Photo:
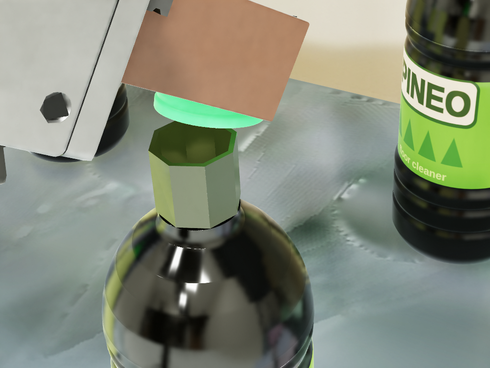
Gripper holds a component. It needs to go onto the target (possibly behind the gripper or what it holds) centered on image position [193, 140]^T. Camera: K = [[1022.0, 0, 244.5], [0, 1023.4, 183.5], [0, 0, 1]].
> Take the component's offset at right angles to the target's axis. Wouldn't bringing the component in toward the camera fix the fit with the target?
Yes
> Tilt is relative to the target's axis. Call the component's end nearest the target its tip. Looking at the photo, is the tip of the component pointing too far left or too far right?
It's pointing too far left.
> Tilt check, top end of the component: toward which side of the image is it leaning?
Right
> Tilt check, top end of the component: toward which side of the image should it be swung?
Left
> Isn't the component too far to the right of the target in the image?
Yes
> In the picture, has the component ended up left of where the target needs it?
No
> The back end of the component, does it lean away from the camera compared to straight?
Yes
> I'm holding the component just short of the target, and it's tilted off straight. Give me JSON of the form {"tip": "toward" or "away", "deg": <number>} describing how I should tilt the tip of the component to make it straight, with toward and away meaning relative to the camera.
{"tip": "away", "deg": 15}
